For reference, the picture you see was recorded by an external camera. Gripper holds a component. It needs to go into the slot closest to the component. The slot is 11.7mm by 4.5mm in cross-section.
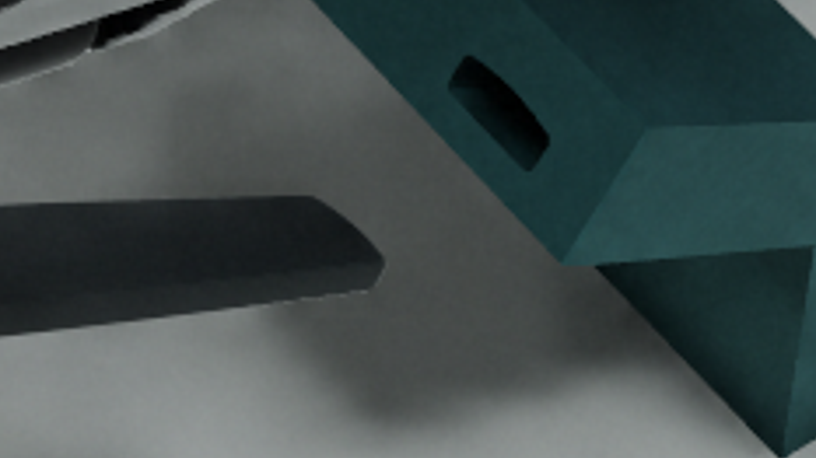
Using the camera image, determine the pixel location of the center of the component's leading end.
(351, 240)

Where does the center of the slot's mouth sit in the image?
(499, 110)

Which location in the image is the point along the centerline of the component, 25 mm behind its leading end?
(119, 256)

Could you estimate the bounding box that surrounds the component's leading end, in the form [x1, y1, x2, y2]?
[308, 196, 394, 288]

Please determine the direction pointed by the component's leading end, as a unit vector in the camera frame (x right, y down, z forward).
[0.59, 0.00, 0.81]

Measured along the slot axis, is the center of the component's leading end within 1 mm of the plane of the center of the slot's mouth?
no

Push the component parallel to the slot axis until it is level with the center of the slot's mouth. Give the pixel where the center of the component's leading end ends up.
(515, 228)

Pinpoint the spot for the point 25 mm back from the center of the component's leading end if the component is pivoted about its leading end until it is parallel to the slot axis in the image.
(120, 257)

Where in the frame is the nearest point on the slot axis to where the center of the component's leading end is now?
(336, 115)

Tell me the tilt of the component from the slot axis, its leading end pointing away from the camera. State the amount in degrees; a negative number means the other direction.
0

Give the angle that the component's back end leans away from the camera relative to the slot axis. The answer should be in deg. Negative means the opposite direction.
0

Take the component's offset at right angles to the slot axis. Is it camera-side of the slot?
Yes.

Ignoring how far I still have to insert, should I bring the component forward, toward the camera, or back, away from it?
I should bring it back.

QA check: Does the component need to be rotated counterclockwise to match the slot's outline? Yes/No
No

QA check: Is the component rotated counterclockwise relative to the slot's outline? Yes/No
Yes
